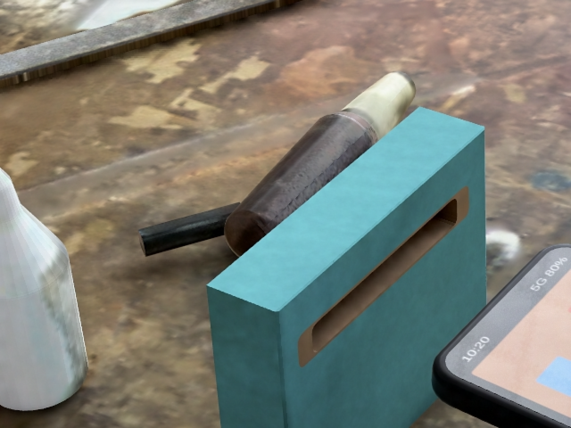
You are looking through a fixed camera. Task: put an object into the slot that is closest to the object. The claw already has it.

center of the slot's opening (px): (387, 272)
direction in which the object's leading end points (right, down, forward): [-0.82, -0.35, 0.45]

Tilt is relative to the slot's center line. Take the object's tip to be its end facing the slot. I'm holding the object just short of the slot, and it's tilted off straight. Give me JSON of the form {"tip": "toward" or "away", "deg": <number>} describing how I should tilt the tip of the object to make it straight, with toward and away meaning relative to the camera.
{"tip": "away", "deg": 4}

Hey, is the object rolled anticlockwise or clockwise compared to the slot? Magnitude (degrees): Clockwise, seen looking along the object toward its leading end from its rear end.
clockwise, 1 degree
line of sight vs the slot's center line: 62 degrees
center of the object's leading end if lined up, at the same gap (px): (489, 309)
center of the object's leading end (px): (488, 310)
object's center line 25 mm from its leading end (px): (559, 341)

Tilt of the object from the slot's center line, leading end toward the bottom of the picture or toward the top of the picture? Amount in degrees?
up, 3 degrees
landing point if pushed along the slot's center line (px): (386, 273)
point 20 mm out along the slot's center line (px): (441, 292)
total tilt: 5 degrees
